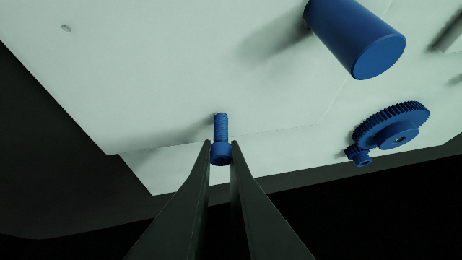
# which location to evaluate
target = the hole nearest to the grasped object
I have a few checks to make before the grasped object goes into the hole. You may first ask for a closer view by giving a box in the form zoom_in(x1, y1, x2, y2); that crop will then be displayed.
zoom_in(170, 80, 270, 180)
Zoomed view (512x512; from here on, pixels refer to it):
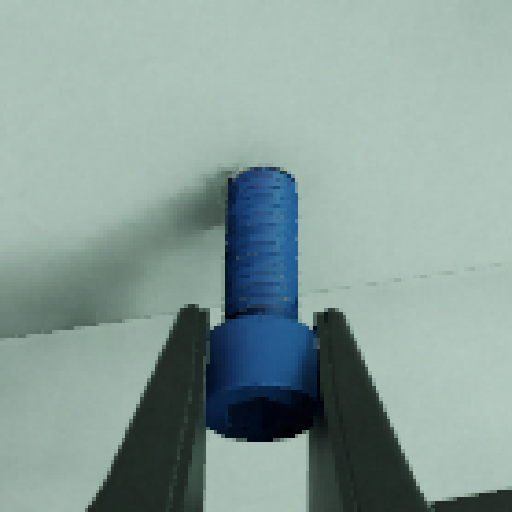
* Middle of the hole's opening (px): (258, 193)
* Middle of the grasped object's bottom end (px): (262, 191)
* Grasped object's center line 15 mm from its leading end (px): (262, 302)
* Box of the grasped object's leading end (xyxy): [226, 167, 298, 213]
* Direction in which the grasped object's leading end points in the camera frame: [-0.03, -0.82, 0.57]
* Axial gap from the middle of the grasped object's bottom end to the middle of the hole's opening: 2.7 mm
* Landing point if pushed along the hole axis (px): (258, 173)
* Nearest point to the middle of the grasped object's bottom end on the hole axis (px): (262, 210)

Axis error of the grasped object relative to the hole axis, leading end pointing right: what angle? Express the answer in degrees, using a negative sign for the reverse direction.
9

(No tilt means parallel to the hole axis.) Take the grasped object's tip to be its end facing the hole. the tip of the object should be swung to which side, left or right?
left

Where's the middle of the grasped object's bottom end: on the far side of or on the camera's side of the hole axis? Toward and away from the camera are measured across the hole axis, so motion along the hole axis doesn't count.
Camera's side

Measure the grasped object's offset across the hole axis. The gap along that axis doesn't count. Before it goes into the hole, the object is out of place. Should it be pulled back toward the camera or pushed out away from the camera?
Pushed out
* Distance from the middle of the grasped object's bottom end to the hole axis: 3.5 mm
